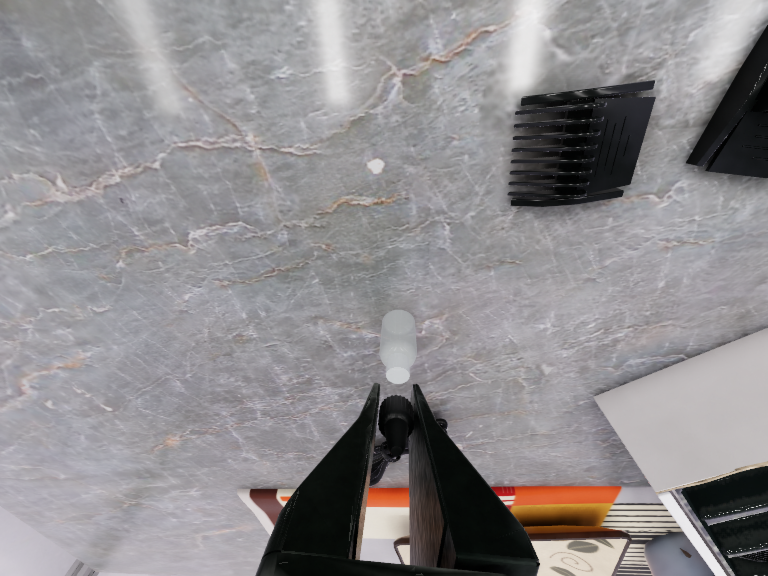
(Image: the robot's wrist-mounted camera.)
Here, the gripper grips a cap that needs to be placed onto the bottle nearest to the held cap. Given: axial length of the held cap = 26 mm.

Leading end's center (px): (396, 409)
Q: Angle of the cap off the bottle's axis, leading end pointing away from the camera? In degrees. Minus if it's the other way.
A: 19
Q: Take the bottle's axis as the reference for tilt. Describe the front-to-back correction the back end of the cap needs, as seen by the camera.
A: Leaning away from the camera
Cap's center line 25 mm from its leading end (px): (396, 450)
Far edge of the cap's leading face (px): (396, 424)
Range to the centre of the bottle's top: 15.7 cm
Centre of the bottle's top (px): (397, 375)
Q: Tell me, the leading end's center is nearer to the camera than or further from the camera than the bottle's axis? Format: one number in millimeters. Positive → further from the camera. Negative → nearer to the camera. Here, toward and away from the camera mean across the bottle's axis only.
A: 4.1
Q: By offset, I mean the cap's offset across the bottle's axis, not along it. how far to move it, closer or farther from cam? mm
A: closer, 4.1 mm
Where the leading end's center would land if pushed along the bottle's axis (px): (396, 381)
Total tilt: 19°
